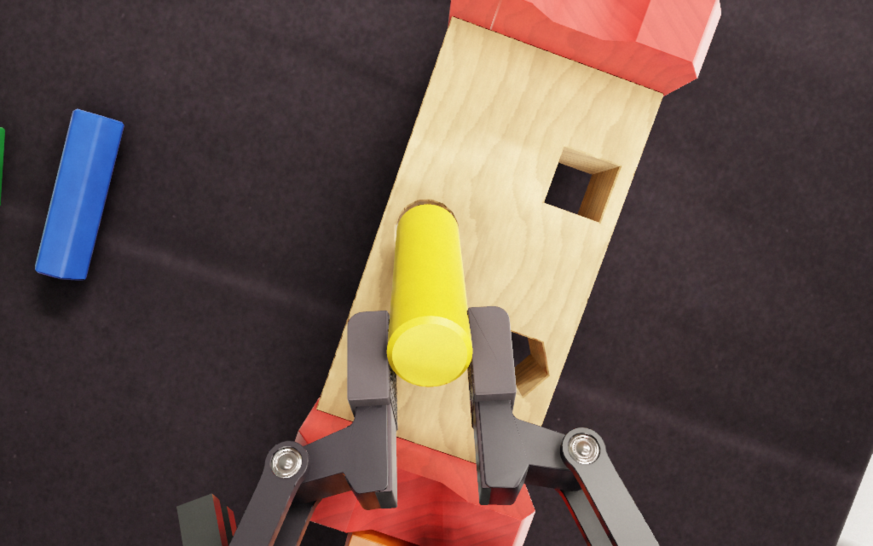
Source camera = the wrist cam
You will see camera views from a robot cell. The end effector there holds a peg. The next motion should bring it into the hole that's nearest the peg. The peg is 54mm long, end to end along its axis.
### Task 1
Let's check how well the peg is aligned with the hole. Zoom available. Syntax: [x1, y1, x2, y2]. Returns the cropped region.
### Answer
[220, 80, 500, 360]
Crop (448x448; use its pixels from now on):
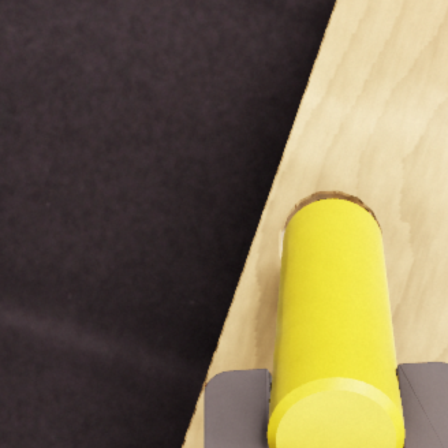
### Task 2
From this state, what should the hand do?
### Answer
Tilt the peg's back end 24° up in the image, pivoting on its leading end. Then slide it straight in.
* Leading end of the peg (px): (332, 242)
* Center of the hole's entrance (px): (330, 243)
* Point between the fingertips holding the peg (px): (336, 406)
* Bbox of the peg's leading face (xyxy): [283, 196, 382, 286]
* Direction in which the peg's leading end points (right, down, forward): [-0.02, -0.47, 0.88]
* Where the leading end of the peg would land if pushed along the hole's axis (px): (332, 242)
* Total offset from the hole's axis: 0.3 mm
